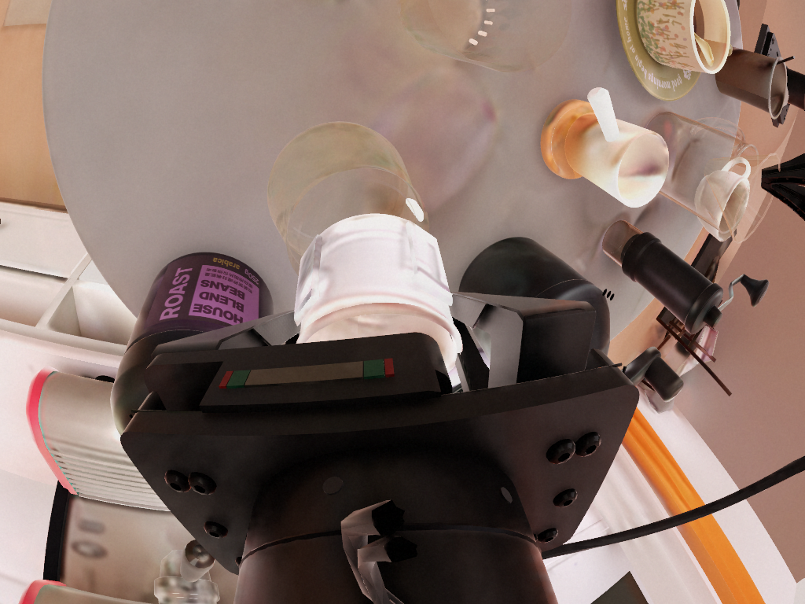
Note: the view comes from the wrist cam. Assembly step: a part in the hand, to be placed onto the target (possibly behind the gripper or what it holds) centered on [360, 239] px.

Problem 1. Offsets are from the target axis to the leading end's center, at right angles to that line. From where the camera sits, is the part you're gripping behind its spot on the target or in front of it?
Behind

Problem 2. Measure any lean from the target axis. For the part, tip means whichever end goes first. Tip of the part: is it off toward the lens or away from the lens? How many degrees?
Toward the lens, 8.4°

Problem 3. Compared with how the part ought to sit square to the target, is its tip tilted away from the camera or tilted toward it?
Toward it

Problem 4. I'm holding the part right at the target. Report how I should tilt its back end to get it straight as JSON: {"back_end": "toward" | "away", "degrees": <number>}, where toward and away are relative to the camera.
{"back_end": "toward", "degrees": 8.4}

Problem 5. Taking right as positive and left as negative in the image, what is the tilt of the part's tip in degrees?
15.1°

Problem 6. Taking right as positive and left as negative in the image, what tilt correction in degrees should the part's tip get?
-15.1°

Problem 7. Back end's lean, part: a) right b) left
b
